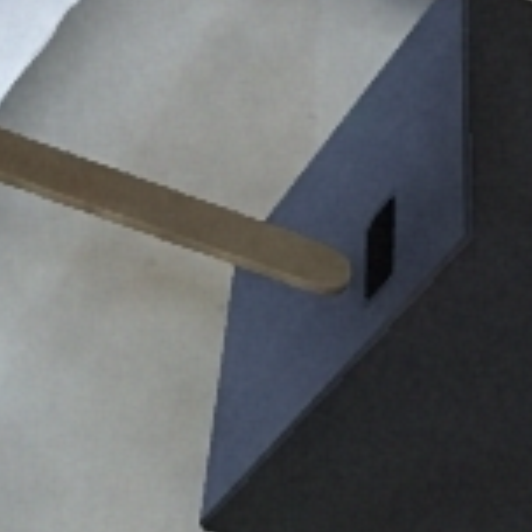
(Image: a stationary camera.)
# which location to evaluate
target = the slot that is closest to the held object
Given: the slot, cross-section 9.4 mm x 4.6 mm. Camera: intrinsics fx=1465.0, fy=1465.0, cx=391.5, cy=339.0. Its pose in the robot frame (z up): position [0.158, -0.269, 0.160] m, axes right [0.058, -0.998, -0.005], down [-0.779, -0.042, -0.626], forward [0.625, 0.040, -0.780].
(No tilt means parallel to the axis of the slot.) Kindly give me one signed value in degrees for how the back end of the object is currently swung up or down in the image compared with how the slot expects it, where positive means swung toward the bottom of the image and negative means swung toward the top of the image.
+4°
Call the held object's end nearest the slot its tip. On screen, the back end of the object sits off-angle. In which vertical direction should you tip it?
Up
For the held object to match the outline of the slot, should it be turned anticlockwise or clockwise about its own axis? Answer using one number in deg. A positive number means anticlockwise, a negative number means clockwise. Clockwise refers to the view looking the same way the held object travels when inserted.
-8
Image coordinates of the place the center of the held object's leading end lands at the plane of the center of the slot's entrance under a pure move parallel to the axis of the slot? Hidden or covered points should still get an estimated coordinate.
(361, 283)
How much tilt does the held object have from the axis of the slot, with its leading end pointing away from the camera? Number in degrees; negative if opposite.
-9
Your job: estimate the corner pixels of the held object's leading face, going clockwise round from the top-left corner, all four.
(352, 253), (348, 292), (343, 302), (347, 263)
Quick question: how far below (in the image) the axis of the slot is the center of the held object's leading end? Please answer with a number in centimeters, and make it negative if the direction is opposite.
0.32
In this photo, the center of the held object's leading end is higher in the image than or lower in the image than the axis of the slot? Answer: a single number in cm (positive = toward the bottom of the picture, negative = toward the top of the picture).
0.32
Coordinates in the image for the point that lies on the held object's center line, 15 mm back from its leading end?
(172, 214)
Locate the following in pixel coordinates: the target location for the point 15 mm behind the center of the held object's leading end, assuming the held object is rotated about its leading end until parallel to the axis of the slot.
(181, 203)
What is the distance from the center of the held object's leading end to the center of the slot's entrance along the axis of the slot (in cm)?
0.12 cm
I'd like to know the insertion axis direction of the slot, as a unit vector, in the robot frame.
[0.00, -0.85, -0.53]
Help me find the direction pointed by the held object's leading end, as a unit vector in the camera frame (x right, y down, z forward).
[0.92, 0.32, 0.22]
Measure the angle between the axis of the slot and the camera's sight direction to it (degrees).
70 degrees
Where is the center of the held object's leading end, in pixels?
(348, 277)
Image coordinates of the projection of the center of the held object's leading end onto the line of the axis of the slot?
(366, 243)
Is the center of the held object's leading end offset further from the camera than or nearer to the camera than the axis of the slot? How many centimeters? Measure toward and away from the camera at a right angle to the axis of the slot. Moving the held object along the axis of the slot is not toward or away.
Further, 0.06 cm
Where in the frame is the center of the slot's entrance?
(379, 249)
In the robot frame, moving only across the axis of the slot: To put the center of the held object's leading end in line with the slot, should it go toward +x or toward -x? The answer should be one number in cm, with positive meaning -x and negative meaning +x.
-0.18
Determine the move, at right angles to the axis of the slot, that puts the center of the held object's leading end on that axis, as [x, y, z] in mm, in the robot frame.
[1.8, -1.4, 2.2]
